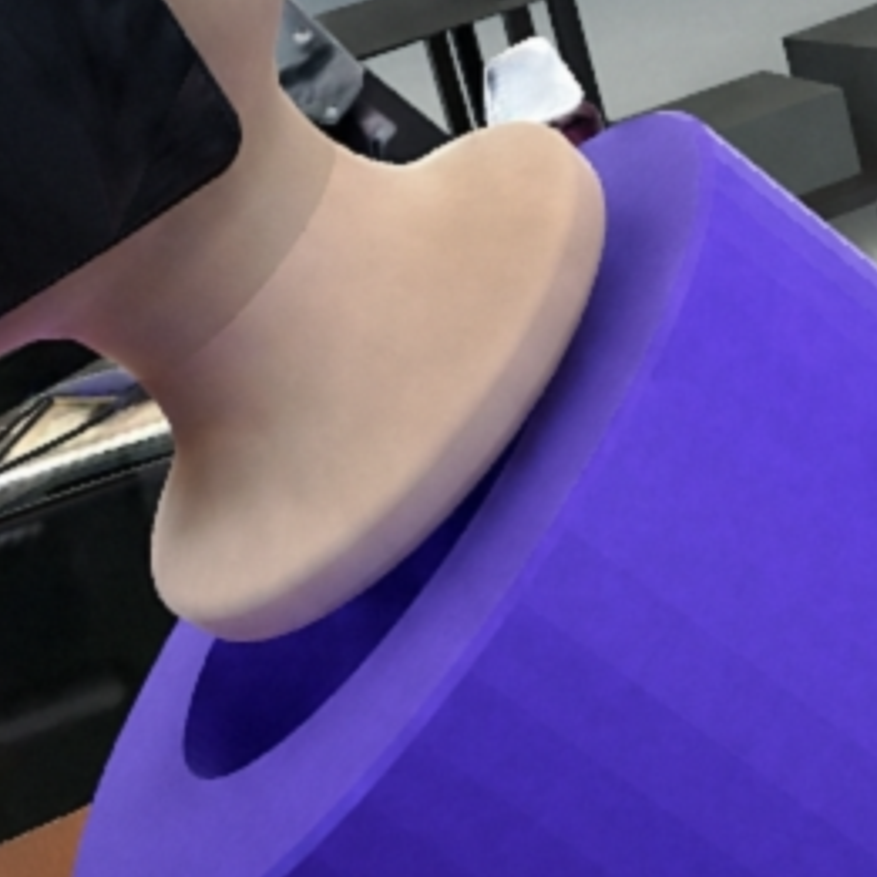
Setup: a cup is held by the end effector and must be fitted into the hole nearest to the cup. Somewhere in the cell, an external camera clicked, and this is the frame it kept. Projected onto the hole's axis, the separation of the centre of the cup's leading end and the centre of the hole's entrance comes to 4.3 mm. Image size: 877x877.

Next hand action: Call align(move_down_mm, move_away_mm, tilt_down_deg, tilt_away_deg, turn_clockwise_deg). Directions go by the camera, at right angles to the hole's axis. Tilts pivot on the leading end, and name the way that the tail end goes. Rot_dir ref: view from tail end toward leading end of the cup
align(7.3, 3.6, 2, 9, 0)
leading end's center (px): (397, 390)
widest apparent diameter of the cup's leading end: 604 px
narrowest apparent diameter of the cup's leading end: 227 px
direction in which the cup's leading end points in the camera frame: [0.70, 0.62, 0.36]
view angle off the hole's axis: 76°
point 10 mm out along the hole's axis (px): (260, 421)
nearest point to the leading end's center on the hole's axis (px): (325, 468)
